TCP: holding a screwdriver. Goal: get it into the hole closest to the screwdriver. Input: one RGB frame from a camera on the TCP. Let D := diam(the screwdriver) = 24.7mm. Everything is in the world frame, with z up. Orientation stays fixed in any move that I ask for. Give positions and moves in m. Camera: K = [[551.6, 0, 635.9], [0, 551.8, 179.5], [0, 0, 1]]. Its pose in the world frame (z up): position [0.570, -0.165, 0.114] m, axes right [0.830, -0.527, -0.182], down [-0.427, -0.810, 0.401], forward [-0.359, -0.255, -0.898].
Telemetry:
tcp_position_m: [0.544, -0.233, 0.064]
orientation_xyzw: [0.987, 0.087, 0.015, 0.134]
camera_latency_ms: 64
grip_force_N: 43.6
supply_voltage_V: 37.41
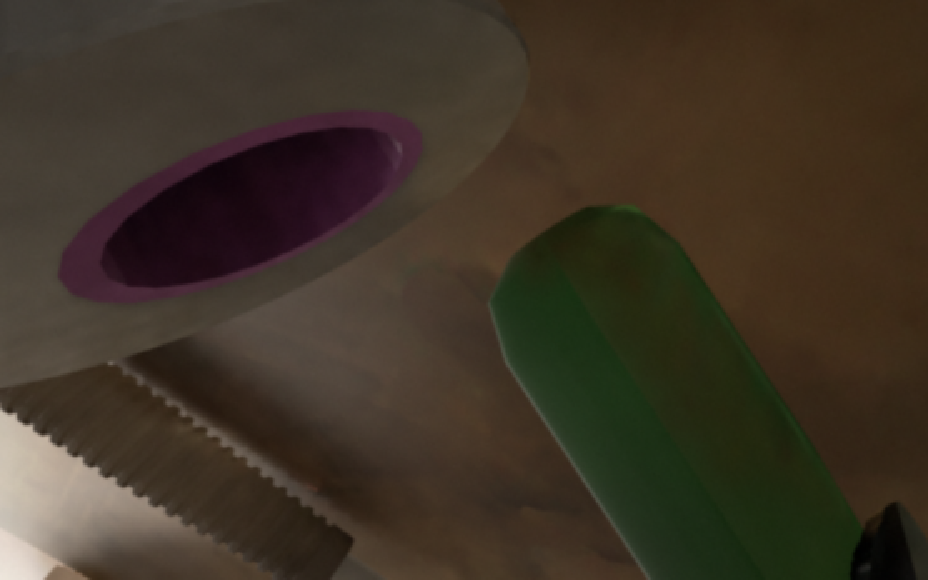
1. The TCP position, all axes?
[0.544, -0.233, 0.064]
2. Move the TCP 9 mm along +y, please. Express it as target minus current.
[0.000, 0.009, 0.000]
